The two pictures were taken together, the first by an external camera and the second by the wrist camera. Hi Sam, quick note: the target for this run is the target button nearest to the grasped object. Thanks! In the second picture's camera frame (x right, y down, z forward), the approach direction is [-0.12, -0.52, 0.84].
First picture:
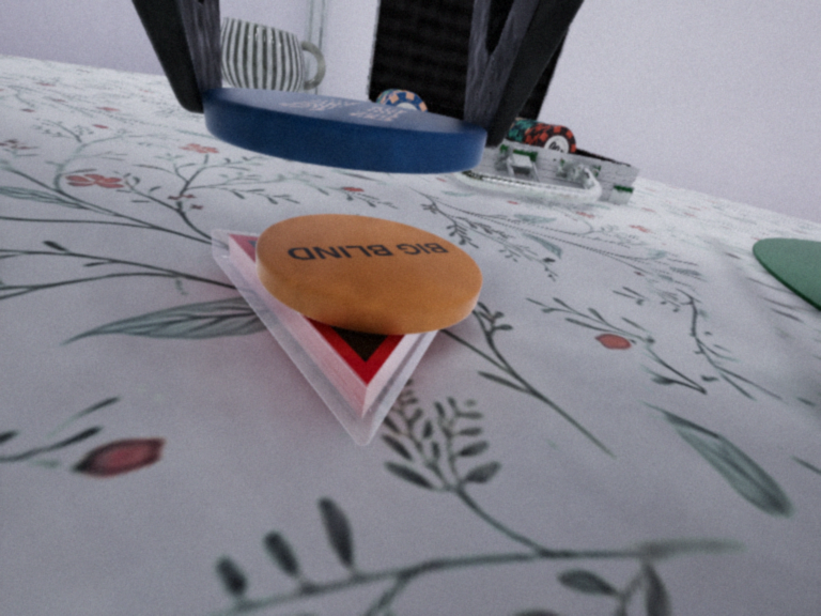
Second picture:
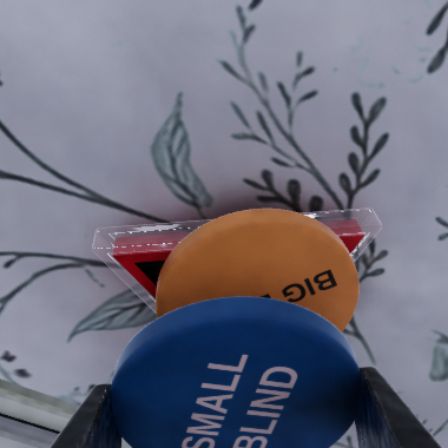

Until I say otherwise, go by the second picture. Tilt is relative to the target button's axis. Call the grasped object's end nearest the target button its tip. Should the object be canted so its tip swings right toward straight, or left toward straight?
Left

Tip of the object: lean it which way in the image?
Left

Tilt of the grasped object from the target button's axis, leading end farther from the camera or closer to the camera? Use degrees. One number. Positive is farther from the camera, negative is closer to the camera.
0

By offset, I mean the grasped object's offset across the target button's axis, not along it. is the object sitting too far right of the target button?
no

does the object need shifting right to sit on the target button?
yes
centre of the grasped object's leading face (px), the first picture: (352, 142)
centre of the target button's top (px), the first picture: (375, 250)
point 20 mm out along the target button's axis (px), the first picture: (390, 155)
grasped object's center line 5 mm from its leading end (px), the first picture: (353, 112)
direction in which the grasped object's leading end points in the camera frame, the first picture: [-0.13, 0.85, 0.51]
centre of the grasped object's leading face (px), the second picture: (237, 384)
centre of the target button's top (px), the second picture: (260, 306)
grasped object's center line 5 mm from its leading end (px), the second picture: (238, 405)
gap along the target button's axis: 21.1 mm
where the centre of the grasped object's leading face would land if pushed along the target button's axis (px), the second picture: (228, 309)
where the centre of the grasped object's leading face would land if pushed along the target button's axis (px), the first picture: (340, 246)

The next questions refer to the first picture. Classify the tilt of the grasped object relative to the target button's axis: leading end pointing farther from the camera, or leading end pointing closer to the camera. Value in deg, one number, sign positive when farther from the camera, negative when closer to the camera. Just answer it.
1
